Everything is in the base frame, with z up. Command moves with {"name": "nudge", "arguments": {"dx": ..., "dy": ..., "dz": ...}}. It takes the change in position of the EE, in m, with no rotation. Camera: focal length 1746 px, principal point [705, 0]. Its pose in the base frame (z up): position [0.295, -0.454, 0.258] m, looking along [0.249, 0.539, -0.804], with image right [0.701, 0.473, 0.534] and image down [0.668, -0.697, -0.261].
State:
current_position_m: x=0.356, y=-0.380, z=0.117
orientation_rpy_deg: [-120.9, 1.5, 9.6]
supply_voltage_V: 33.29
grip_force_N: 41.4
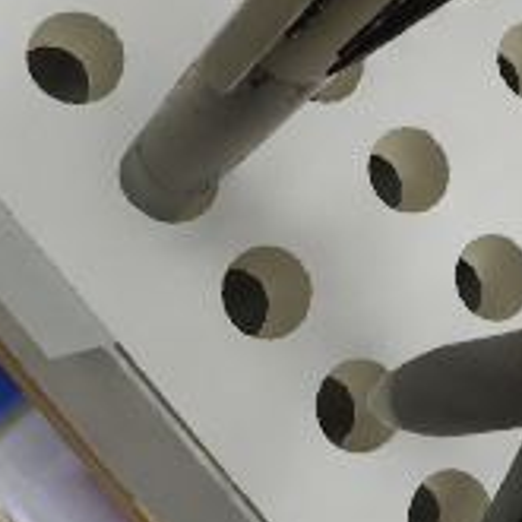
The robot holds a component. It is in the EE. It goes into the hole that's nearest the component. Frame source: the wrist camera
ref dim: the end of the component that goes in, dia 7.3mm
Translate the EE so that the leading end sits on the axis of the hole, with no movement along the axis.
{"name": "nudge", "arguments": {"dx": -0.001, "dy": -0.001, "dz": 0.000}}
